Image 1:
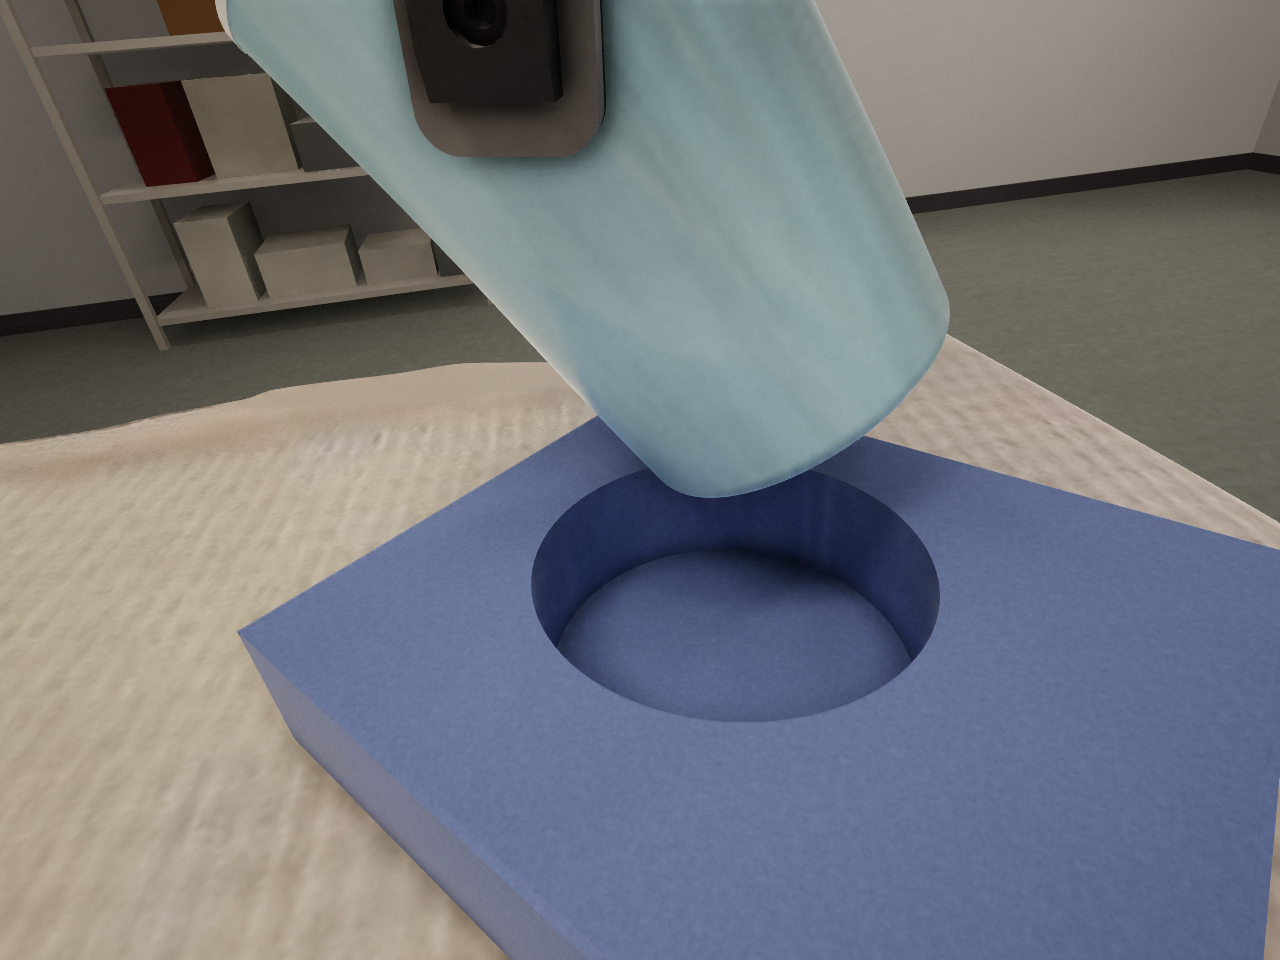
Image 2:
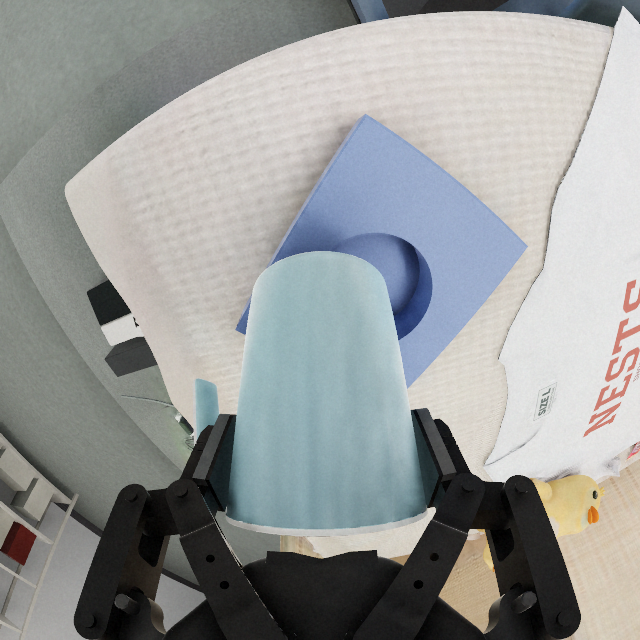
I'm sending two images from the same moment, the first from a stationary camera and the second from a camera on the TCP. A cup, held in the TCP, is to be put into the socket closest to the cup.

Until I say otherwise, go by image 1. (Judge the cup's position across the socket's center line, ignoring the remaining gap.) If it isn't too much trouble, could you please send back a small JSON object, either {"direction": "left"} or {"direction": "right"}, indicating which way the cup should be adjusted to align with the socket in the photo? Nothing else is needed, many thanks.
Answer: {"direction": "left"}

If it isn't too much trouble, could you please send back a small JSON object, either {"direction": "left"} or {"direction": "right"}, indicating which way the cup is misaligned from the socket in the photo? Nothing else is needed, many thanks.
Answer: {"direction": "right"}

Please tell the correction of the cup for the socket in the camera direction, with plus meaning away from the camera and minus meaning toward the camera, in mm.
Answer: -30 mm

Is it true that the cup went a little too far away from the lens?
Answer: Yes

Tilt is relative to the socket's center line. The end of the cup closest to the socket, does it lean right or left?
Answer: It leans right.

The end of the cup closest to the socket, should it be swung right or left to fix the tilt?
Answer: It should be swung left.
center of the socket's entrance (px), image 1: (726, 559)
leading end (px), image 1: (795, 394)
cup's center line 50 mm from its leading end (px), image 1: (651, 184)
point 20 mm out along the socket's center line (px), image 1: (726, 470)
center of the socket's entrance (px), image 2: (371, 295)
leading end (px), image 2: (319, 289)
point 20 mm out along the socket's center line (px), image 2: (376, 312)
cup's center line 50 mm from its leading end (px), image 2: (322, 388)
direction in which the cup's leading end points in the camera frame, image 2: [-0.03, -0.89, 0.46]
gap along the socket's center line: 20 mm
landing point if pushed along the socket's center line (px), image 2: (318, 274)
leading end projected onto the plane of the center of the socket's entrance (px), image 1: (791, 475)
